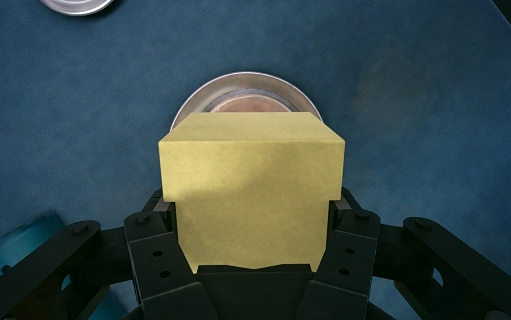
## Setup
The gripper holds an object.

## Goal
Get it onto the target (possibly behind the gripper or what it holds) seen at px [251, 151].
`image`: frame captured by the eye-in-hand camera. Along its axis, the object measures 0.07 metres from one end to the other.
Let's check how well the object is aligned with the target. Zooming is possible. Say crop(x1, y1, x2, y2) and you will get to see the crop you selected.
crop(120, 30, 380, 290)
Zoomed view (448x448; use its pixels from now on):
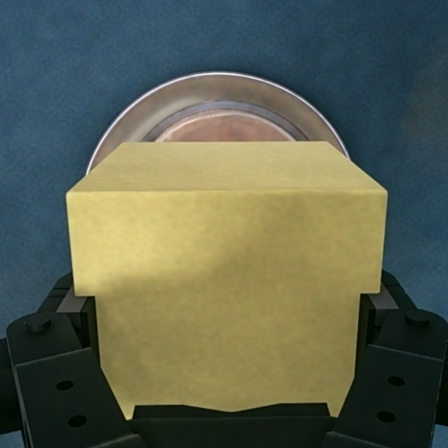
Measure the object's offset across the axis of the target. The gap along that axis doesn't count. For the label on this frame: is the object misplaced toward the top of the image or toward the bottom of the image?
Bottom
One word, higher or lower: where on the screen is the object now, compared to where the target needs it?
lower
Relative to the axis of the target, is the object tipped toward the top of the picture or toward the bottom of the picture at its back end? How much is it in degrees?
Down, 14 deg
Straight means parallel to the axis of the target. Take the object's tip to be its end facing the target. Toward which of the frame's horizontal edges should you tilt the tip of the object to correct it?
Toward the bottom edge
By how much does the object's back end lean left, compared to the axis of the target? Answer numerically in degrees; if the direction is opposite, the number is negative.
-1
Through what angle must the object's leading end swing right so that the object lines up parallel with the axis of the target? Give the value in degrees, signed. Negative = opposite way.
+1
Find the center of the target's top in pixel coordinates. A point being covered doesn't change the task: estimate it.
(225, 209)
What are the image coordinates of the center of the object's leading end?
(225, 240)
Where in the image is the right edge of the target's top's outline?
(334, 209)
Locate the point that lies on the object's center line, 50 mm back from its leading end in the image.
(227, 301)
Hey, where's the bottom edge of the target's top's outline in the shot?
(225, 317)
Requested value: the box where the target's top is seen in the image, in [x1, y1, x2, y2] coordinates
[117, 99, 334, 317]
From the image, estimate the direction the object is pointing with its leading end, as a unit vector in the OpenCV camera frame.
[-0.02, -0.29, 0.96]
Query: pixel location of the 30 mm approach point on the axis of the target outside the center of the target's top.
(225, 211)
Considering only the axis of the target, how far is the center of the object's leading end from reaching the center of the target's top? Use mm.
Unclear from nearly end-on: about 10 to 32 mm. A side view would settle it.
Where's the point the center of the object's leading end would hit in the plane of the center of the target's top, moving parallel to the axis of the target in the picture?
(226, 237)
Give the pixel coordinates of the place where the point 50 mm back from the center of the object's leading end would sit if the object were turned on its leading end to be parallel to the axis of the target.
(224, 256)
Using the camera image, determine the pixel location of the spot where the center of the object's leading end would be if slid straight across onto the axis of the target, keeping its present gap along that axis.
(225, 210)
